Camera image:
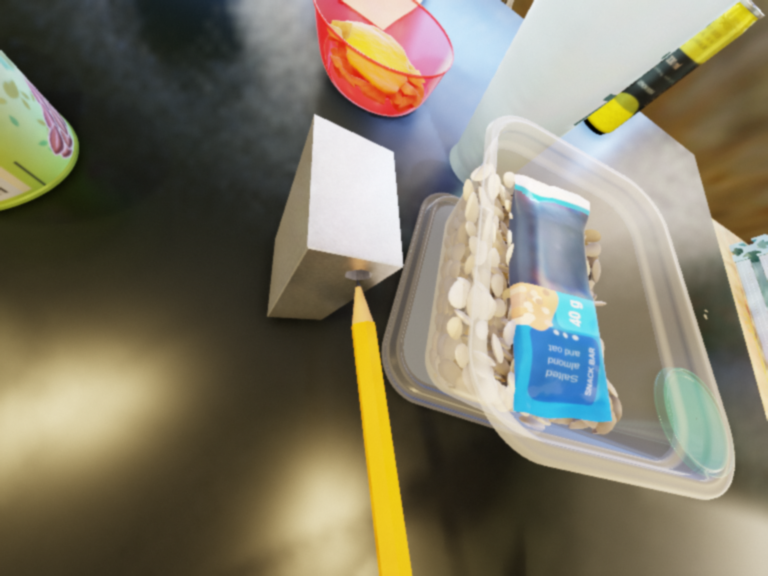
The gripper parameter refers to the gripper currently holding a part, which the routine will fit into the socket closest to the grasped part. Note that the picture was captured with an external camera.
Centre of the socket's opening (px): [358, 275]
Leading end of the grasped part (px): [357, 279]
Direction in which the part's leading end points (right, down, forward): [-0.16, -0.92, 0.36]
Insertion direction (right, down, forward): [-0.05, -0.95, 0.32]
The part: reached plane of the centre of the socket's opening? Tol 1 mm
Yes
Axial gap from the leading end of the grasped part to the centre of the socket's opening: 1 mm
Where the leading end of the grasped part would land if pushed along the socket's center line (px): [357, 277]
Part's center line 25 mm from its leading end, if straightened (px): [358, 354]
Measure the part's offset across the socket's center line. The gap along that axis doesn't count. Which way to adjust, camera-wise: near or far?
Near.
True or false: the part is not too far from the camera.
False
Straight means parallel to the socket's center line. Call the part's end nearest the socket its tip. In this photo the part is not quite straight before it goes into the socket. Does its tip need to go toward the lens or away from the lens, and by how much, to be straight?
Toward the lens, 3.3°
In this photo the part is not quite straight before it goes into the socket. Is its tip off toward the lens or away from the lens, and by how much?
Away from the lens, 3.3°
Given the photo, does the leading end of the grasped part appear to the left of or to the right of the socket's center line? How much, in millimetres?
1 mm left
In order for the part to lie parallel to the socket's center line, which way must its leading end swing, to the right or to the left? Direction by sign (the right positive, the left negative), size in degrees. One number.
5.7
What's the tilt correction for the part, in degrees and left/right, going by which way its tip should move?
5.7° right
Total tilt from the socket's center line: 6.6°
